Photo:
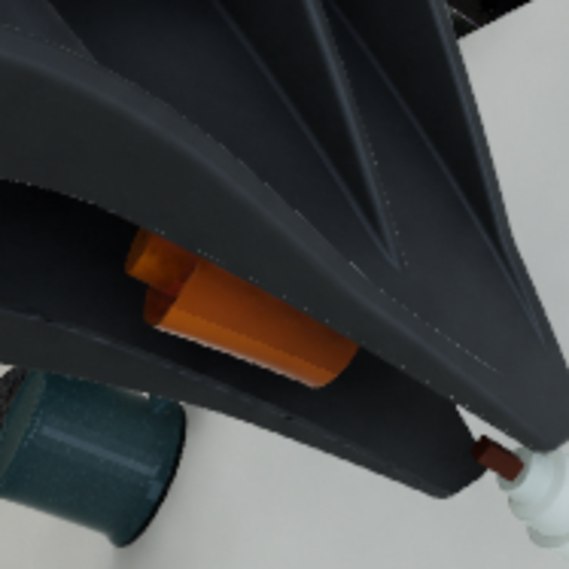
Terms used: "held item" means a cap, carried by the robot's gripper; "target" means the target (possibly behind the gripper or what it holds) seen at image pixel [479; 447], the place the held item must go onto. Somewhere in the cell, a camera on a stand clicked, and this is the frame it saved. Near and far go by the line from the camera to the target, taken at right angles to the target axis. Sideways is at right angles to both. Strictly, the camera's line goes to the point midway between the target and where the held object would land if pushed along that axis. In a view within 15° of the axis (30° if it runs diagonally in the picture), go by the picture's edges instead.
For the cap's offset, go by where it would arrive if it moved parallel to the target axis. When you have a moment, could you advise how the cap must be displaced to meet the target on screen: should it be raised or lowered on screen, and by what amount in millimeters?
Lowered, 3.6 mm
